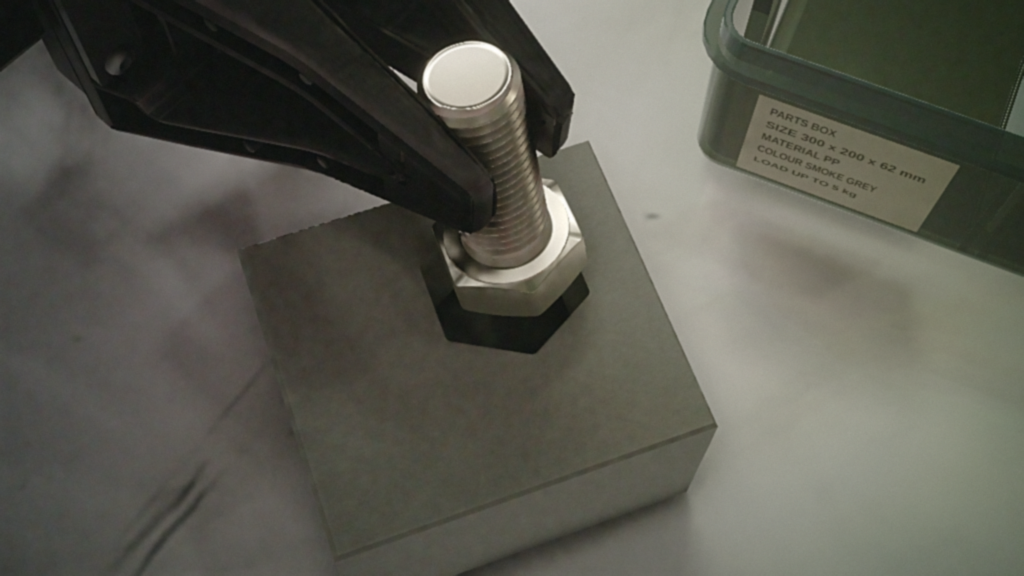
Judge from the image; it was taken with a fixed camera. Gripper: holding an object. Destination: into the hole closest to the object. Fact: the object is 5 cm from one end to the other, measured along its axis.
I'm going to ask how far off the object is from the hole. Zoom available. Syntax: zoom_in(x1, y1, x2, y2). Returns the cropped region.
zoom_in(350, 0, 760, 410)
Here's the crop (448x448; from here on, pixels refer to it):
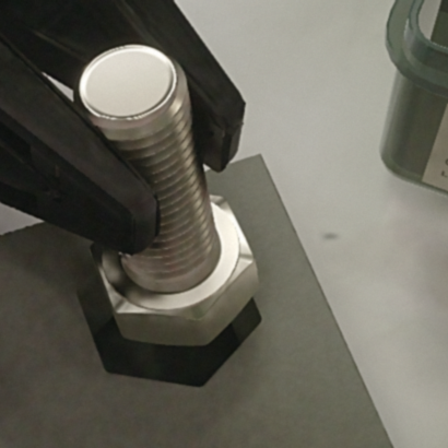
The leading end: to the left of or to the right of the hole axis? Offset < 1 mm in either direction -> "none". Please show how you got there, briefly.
Leading end at (178, 284), hole at (168, 305)
Gap along the axis ≈ 4.3 mm
Pushed straight in, it lands at (178, 295)
Its miss has a component of 9.5 px right
Scale that way ≈ 6.09 px/mm
Offset = 9.5 / 6.09 = 1.6 mm
So: right
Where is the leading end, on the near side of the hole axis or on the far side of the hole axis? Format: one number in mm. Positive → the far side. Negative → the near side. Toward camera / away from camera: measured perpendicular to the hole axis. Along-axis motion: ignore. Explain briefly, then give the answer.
Leading end at (178, 284), hole at (168, 305)
Gap along the axis ≈ 4.3 mm
Pushed straight in, it lands at (178, 295)
Its miss has a component of 10.3 px to the far side
Scale that way ≈ 5.51 px/mm
Offset = 10.3 / 5.51 = 1.9 mm
So: 1.9
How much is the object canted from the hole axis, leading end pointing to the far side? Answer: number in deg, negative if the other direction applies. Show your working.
If it were straight, the object would be seen about 26° from end-on
It's seen about 33° from end-on
Its top leans 33 - 26 = 7° to the far side, so its leading end points to the near side
So: -7
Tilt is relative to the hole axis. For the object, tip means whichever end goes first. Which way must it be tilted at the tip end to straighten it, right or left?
left
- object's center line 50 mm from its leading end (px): (127, 82)
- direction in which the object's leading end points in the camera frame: [0.14, 0.52, 0.84]
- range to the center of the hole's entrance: 23.9 cm
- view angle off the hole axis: 25°
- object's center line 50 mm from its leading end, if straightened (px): (185, 117)
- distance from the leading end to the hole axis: 2.4 mm
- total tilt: 11°
